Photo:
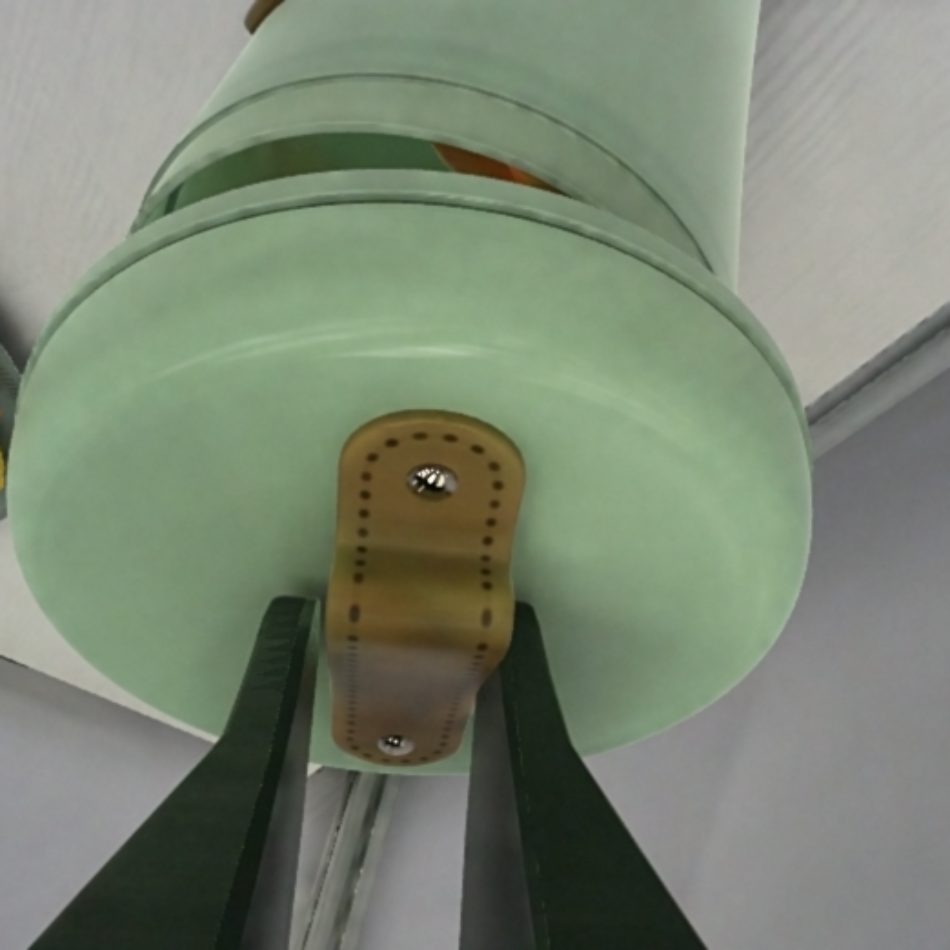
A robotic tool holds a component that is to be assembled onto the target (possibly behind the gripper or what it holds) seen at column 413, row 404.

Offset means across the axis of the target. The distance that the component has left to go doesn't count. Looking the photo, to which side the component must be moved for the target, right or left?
Left

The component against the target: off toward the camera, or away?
toward the camera

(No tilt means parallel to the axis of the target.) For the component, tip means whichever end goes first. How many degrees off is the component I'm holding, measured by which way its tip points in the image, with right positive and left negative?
-9°
